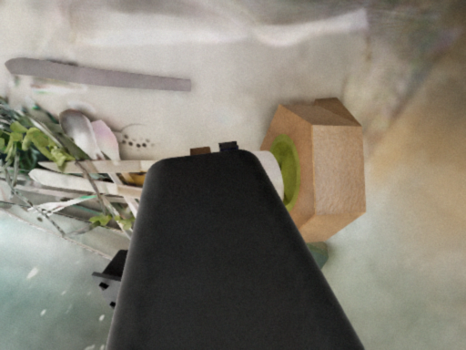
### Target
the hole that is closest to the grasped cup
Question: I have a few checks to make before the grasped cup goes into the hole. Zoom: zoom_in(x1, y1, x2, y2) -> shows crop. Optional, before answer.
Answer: zoom_in(200, 110, 350, 260)
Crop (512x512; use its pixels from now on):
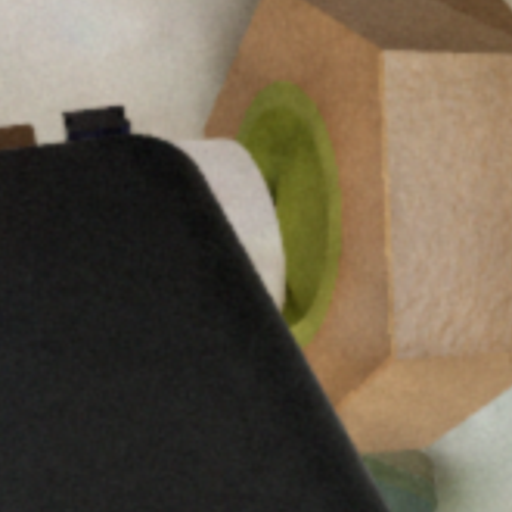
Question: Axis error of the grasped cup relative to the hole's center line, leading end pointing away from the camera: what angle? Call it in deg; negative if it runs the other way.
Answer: -2
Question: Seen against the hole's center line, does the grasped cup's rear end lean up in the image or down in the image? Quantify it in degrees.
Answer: 10 degrees down
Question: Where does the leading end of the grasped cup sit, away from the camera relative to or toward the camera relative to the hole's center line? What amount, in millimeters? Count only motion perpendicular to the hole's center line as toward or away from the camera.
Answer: 3.1 mm toward
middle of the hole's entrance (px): (275, 217)
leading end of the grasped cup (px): (244, 235)
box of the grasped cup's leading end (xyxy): [208, 138, 287, 332]
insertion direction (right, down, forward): [0.97, -0.02, 0.24]
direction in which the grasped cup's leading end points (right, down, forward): [0.96, -0.19, 0.21]
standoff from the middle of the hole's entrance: 9.1 mm
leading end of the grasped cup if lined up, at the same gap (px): (238, 217)
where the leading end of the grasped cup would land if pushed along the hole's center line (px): (282, 235)
